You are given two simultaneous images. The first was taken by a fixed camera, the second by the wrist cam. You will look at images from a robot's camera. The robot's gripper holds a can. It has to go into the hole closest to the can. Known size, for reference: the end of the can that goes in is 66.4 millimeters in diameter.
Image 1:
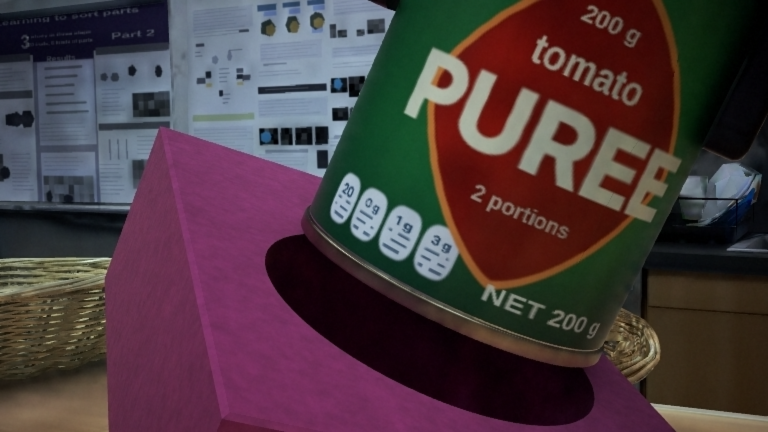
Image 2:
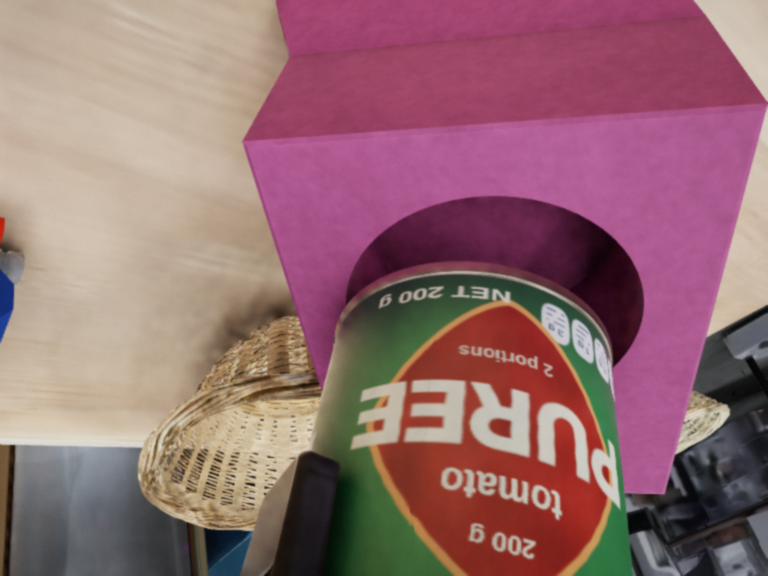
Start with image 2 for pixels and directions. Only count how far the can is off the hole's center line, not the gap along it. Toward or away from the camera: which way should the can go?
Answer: Toward the camera

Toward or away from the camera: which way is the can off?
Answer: Away from the camera

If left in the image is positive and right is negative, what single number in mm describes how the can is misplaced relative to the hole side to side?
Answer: +4.8 mm

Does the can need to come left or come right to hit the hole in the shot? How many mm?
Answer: Right, 4.8 mm

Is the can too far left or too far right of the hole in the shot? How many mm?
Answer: Left, 4.8 mm

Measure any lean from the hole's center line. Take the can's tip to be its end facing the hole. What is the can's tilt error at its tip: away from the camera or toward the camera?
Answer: The tip is off by 5° toward the camera.

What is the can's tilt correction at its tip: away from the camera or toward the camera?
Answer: The tip needs 5° away from the camera.

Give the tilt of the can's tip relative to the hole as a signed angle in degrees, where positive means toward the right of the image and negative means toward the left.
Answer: +2°
